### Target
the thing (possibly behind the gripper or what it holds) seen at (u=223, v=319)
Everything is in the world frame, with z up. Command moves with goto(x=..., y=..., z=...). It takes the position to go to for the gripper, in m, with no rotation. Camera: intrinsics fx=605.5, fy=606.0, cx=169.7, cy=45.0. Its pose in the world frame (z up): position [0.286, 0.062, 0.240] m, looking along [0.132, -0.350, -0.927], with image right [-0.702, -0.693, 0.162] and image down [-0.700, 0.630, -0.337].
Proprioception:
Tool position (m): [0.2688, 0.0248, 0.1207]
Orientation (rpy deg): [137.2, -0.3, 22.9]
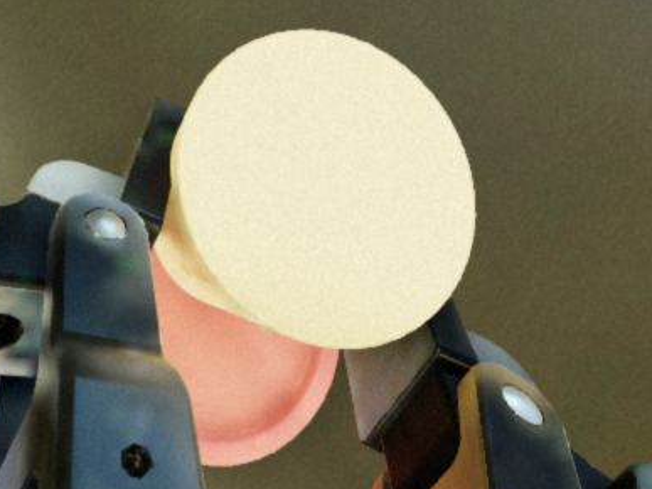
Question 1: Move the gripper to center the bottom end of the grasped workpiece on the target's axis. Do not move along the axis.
goto(x=0.2551, y=0.0411, z=0.1207)
